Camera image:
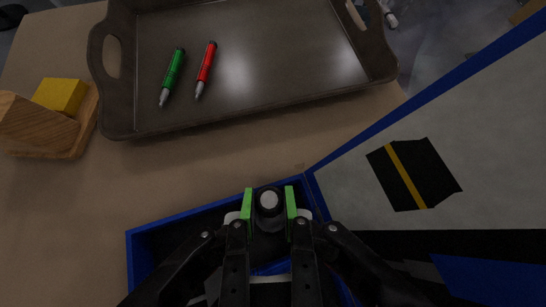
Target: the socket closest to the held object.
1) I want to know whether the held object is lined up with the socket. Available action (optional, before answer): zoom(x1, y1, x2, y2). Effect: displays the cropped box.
zoom(230, 170, 330, 270)
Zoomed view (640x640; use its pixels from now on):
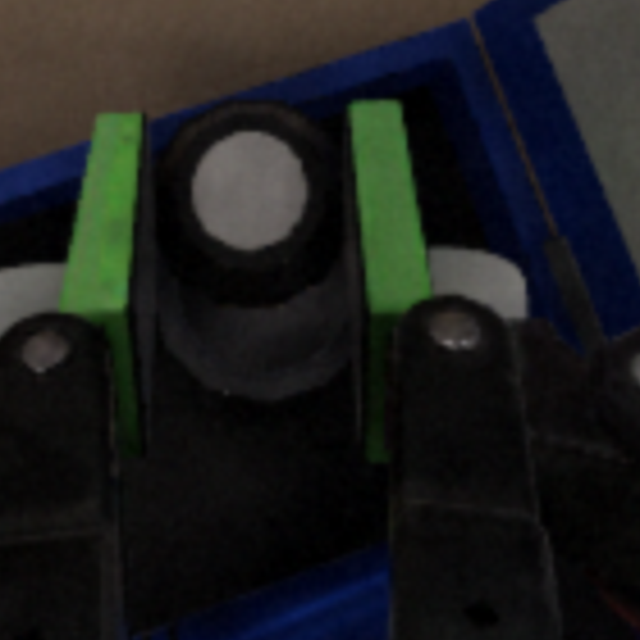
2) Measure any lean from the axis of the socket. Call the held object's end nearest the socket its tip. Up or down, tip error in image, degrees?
Down 3°
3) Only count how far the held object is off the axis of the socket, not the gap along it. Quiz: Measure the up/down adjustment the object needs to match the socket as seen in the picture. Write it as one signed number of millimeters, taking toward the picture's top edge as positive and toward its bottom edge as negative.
-10 mm
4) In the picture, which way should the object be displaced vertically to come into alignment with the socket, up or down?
Down
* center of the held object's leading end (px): x=253, y=211
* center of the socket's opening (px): x=264, y=277
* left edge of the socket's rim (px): x=170, y=277
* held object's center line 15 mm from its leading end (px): x=251, y=199
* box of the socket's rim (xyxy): [172, 182, 356, 377]
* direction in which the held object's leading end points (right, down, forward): [0.00, 0.38, 0.93]
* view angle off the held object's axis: 6°
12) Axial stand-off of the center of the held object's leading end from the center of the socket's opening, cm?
Unclear when looking along the axis: probably 1.2 to 3.3 cm. A side view would settle it.
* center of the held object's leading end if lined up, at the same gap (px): x=261, y=279
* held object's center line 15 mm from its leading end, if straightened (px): x=250, y=206
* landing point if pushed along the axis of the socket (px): x=256, y=218
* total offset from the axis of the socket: 1.0 cm
